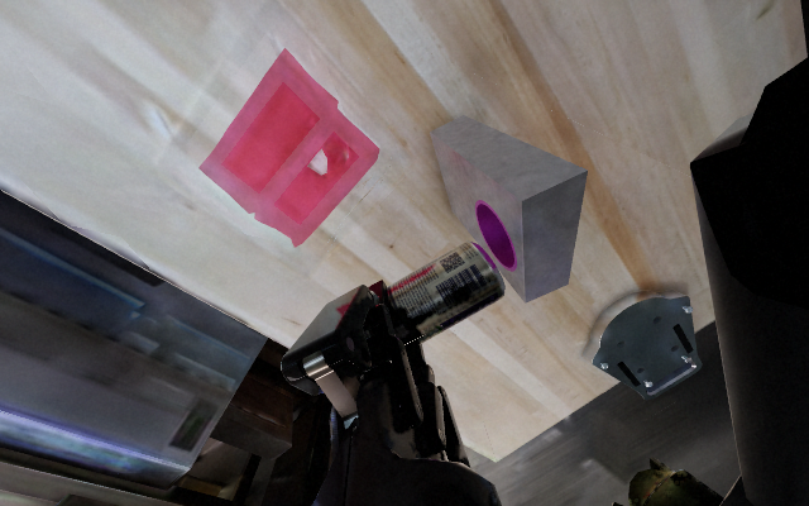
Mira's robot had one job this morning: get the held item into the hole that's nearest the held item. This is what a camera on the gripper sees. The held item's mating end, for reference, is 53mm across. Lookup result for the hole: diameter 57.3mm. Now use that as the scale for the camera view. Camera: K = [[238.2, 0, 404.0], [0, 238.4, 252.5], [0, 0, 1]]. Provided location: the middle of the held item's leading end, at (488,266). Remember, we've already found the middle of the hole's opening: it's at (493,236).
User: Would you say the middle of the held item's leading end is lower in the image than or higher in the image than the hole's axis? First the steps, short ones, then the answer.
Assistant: Leading end at (488,266), hole at (493,236)
Gap along the axis ≈ 15.1 mm
Pushed straight in, it lands at (506,258)
Its miss has a component of 25.3 px down in the image
Scale that way ≈ 1.25 px/mm
Offset = 25.3 / 1.25 = 20.2 mm
So: Lower

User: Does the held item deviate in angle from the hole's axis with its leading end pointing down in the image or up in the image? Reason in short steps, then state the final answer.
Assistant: Leading end at (488,266)
50 mm back along its center line: (434,296)
If it were straight, that would be at (432,291)
The difference has a component of 5.6 px down in the image
At about 1.25 px/mm, that's 5.6 / 1.25 = 4.5 mm
Its rear end leans asin(4.5 / 50) = 5° that way, so its leading end points up in the image
So: Up
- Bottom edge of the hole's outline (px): (510,267)
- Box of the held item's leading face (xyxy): [472, 241, 506, 291]
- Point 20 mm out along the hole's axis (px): (471,246)
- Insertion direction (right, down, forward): [0.90, -0.42, -0.06]
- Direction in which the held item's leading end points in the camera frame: [0.86, -0.50, -0.05]
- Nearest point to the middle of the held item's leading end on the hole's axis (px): (476,243)
